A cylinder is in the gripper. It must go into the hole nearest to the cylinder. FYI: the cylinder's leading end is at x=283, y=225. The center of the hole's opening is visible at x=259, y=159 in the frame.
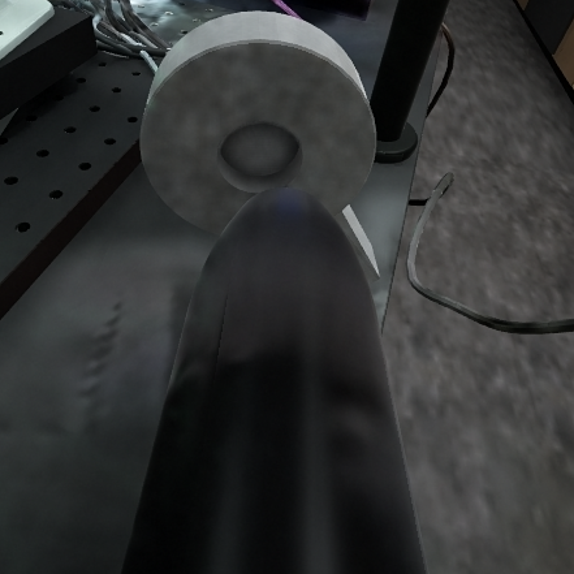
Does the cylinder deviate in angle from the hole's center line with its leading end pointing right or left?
Right
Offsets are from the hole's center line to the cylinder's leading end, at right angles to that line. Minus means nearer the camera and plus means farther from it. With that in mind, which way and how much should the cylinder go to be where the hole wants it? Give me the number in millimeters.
+14.7 mm
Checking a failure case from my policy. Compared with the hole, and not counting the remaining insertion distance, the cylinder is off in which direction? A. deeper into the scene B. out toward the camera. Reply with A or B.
B
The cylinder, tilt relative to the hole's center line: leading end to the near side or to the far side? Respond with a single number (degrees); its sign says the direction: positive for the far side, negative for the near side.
10
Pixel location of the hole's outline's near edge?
x=256, y=121
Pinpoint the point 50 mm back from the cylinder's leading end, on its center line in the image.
x=279, y=378
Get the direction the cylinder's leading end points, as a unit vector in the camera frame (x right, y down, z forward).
[0.03, -0.62, 0.78]
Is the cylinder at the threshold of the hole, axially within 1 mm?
No
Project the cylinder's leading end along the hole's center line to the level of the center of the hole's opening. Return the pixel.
x=274, y=122
